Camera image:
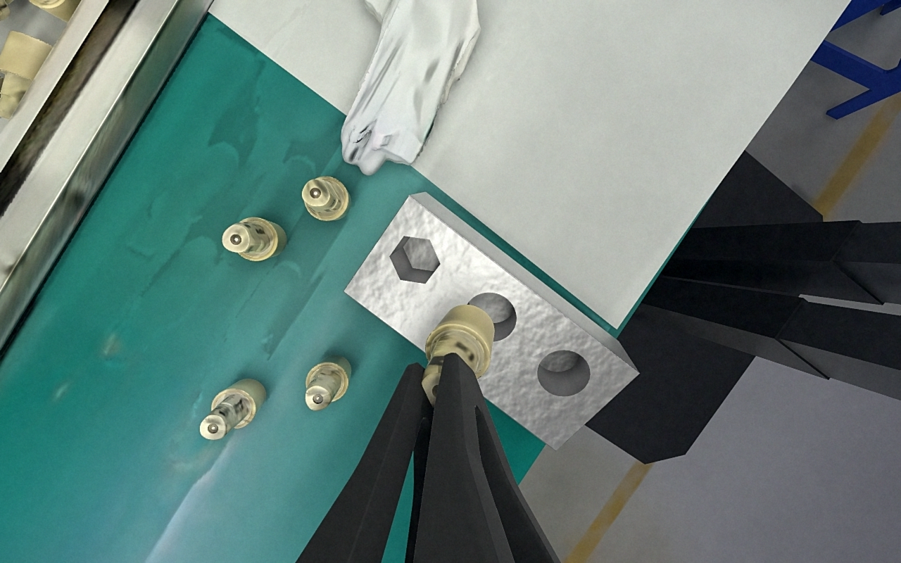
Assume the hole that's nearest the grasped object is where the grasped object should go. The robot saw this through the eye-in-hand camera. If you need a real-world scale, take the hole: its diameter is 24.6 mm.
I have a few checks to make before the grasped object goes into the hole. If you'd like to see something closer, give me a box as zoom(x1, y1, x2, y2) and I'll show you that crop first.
zoom(390, 260, 530, 400)
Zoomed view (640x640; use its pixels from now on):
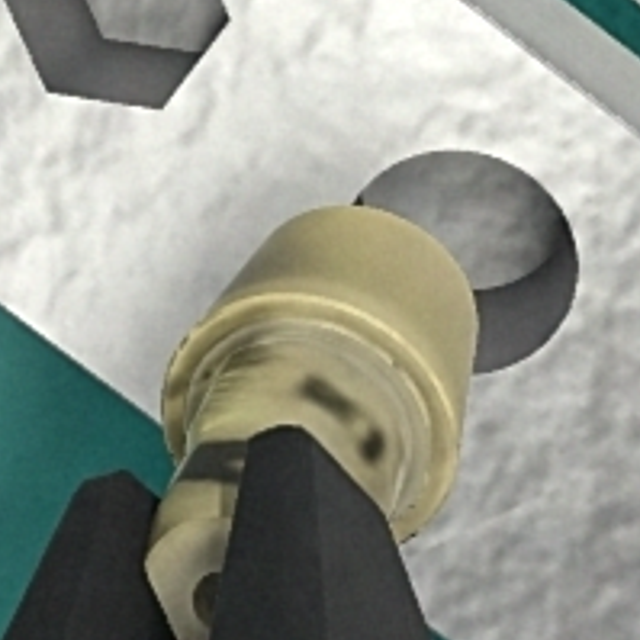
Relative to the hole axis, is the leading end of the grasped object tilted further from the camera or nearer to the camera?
nearer
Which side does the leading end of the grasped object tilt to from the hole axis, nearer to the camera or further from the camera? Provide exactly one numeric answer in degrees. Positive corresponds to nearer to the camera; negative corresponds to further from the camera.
+6
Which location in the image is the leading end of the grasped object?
(359, 312)
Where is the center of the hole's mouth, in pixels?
(456, 264)
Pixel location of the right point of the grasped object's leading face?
(478, 342)
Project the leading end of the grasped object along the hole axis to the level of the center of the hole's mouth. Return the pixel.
(392, 190)
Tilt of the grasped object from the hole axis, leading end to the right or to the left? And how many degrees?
right, 5°
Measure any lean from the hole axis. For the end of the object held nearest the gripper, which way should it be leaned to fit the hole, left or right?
right
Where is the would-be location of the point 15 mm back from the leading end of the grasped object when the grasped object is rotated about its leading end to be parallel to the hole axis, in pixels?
(339, 387)
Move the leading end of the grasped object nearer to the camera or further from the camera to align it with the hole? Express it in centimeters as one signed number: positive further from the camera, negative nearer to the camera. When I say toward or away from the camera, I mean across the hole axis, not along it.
+0.65
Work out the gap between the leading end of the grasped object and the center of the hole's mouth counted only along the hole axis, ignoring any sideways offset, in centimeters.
3.29 cm
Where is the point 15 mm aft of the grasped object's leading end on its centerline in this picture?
(319, 402)
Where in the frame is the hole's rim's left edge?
(338, 240)
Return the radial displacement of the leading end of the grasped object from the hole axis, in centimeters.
1.01 cm
